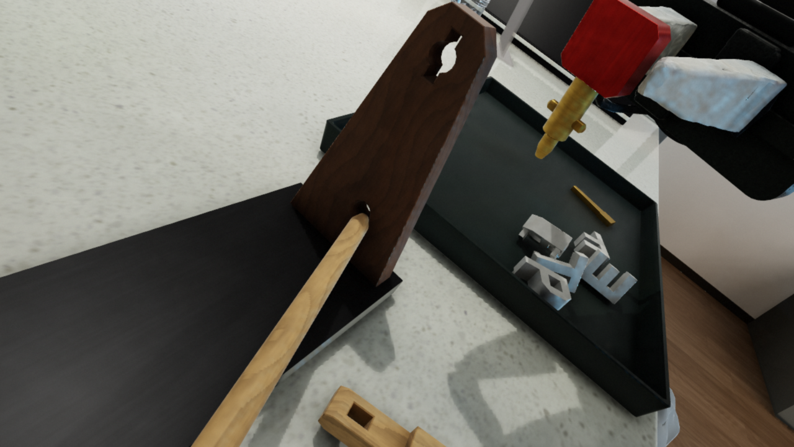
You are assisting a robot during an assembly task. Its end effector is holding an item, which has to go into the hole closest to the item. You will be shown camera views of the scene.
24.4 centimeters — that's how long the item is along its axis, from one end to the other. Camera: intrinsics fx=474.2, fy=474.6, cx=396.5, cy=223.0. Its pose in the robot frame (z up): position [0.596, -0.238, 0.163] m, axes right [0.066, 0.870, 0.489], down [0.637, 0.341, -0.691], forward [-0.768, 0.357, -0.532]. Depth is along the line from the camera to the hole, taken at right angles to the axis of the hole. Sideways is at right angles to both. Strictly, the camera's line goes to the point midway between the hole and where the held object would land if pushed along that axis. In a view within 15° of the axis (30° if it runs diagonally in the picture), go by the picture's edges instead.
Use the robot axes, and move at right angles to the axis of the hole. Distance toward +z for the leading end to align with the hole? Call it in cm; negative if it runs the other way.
-0.1
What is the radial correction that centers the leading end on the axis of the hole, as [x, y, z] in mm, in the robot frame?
[-2.4, -3.0, -0.7]
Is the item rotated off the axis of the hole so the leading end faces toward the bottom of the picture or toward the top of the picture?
up
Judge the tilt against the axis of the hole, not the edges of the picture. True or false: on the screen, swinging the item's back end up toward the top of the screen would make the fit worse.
False
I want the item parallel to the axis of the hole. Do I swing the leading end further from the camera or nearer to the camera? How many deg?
14° nearer
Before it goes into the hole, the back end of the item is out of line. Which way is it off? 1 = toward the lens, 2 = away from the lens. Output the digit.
1
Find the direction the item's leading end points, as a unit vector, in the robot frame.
[-0.93, 0.35, -0.10]
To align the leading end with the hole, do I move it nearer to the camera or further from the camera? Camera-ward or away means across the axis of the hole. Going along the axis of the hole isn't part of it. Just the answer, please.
further
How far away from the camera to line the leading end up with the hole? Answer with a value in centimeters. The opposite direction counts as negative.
+0.2
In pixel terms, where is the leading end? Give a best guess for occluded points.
[362, 218]
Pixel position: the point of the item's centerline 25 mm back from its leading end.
[345, 246]
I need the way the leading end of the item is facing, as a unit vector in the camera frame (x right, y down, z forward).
[0.19, -0.40, 0.89]
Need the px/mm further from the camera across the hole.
1.9
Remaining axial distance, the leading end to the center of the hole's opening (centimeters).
0.4 cm
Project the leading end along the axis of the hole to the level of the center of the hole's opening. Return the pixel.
[367, 216]
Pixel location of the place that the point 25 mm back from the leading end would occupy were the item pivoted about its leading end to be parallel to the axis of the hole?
[324, 237]
